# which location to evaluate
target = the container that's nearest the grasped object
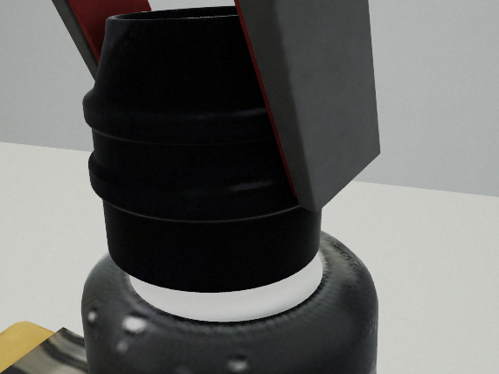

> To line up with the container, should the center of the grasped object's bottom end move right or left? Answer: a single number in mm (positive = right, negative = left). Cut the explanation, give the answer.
+2.6
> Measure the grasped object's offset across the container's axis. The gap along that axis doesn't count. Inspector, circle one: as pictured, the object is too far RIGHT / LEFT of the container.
Left
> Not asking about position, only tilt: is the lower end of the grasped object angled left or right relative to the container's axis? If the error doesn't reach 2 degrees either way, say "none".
none
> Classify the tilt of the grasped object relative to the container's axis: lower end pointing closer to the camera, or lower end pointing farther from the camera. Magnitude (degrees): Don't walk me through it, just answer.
closer, 1 degree
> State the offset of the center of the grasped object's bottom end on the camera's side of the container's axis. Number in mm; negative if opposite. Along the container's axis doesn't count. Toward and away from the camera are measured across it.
-12.0
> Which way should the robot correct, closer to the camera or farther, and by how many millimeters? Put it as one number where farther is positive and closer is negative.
-12.0 mm
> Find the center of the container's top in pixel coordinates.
[222, 262]
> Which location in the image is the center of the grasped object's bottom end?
[212, 237]
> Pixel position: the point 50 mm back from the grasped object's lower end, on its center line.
[206, 57]
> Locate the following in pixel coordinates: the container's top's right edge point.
[349, 258]
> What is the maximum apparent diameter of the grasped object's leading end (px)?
211 px
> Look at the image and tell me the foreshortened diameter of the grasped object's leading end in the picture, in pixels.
96 px
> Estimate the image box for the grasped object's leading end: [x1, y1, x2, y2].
[108, 197, 319, 294]
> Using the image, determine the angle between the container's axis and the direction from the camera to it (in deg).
59 degrees
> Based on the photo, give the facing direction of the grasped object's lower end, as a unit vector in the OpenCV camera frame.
[0.06, 0.92, 0.39]
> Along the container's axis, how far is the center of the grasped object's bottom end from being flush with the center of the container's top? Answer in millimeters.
1.3 mm
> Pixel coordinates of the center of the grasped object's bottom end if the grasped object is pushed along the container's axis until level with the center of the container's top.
[212, 241]
